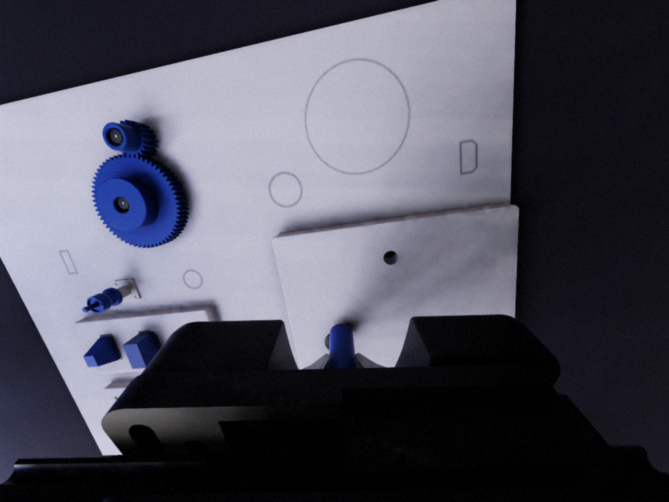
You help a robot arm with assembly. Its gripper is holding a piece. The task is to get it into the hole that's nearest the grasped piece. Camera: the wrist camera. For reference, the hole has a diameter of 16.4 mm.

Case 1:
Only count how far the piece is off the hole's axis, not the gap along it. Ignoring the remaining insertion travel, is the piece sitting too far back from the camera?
No.
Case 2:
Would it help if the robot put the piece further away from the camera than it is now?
Yes
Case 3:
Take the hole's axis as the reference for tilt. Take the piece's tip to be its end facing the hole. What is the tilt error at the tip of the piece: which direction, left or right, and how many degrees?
Left, 6°
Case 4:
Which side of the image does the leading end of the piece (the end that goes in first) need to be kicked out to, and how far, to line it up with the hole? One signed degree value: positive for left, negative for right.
-6°
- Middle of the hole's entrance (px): [336, 342]
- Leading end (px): [341, 332]
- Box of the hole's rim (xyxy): [324, 332, 348, 352]
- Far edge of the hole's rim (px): [335, 352]
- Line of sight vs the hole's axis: 36°
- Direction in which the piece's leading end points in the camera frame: [0.00, -0.33, 0.94]
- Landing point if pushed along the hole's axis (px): [341, 329]
